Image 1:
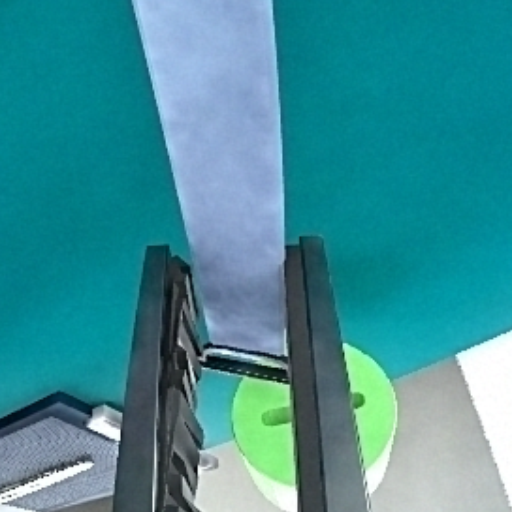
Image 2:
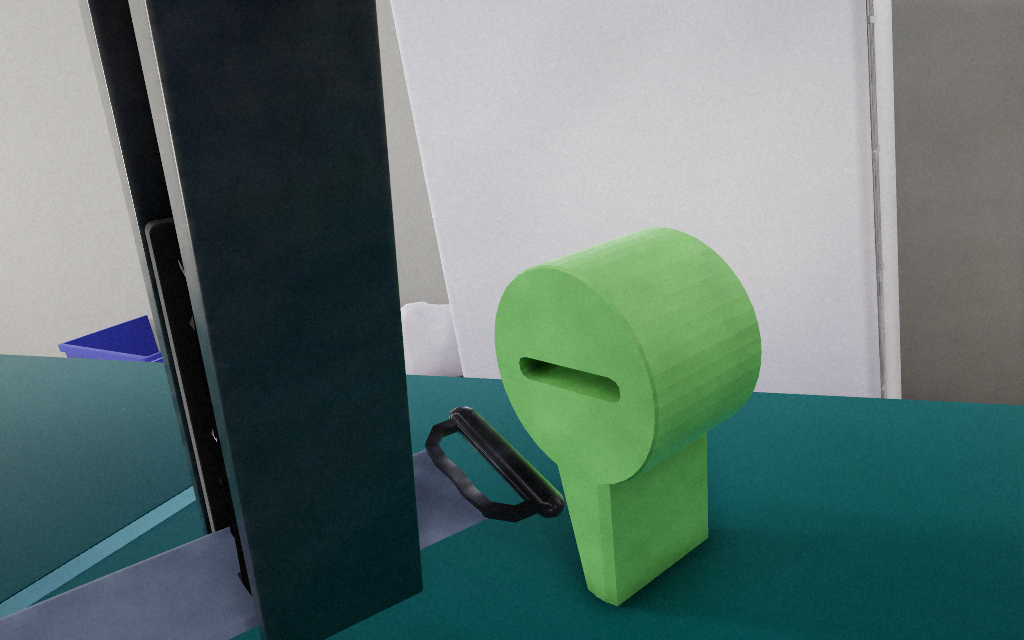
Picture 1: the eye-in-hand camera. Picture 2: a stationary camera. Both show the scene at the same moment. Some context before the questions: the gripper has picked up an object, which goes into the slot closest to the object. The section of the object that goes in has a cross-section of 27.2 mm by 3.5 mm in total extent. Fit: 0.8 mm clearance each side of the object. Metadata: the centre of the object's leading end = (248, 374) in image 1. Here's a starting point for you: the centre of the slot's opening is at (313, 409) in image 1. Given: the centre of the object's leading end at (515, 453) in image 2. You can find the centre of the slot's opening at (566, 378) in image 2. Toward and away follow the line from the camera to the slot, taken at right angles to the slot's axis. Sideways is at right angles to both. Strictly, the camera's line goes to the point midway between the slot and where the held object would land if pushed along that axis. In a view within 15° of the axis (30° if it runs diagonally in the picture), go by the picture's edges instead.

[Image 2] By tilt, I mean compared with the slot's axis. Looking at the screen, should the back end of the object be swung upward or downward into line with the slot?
downward
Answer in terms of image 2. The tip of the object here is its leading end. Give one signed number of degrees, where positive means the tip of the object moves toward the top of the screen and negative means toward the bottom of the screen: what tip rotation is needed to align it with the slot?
2
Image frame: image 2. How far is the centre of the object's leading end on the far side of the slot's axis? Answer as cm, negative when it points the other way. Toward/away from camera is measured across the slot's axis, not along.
-1.18
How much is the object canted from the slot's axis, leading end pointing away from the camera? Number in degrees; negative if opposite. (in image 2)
-1
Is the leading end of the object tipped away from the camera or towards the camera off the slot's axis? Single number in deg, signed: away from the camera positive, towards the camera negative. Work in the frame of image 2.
-1
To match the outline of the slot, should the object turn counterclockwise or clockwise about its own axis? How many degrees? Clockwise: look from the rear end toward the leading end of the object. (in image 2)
Counterclockwise, 23 degrees
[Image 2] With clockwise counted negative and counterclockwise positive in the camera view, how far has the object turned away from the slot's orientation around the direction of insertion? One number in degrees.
-23°
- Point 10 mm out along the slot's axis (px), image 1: (311, 393)
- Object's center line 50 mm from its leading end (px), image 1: (215, 234)
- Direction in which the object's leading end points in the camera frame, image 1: [0.08, 0.56, 0.82]
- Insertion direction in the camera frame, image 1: [0.11, 0.57, 0.81]
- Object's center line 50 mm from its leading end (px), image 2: (202, 605)
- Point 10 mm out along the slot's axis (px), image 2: (527, 396)
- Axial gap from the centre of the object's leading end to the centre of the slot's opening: 2.47 cm
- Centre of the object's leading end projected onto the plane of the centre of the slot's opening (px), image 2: (619, 397)
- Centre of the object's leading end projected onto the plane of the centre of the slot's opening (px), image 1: (261, 416)
